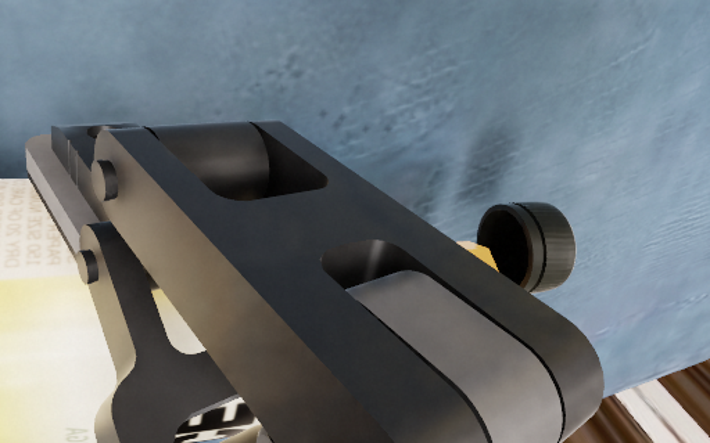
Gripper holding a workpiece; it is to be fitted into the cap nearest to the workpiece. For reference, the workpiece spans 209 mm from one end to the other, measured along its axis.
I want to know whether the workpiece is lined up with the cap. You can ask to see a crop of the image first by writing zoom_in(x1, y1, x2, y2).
zoom_in(370, 140, 600, 370)
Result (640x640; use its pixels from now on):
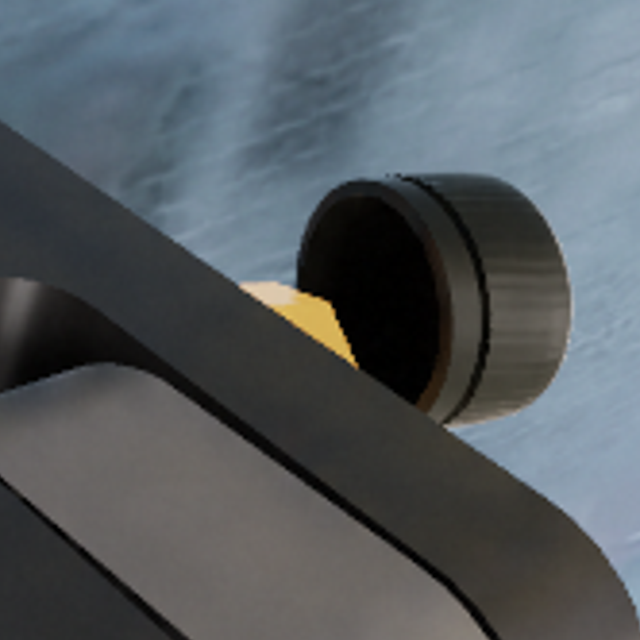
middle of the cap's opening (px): (366, 307)
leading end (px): (289, 387)
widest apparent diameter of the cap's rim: 225 px
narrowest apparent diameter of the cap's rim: 135 px
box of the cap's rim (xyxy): [301, 195, 440, 419]
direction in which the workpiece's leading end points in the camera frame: [0.89, -0.02, 0.46]
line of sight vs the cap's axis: 54°
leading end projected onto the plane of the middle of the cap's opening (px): (344, 380)
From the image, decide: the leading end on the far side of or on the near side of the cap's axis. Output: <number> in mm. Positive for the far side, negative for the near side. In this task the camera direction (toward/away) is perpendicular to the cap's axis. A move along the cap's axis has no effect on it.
6.3
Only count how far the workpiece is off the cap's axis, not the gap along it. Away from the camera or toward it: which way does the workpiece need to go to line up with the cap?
toward
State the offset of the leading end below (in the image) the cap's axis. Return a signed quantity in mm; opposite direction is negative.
7.9
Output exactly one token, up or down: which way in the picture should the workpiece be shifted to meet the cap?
up
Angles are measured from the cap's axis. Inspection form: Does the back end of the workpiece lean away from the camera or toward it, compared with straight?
The back end leans 7° toward the camera.
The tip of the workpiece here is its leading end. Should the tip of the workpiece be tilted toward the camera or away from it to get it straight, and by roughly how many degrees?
Toward the camera, 7°
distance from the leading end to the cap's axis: 10.1 mm
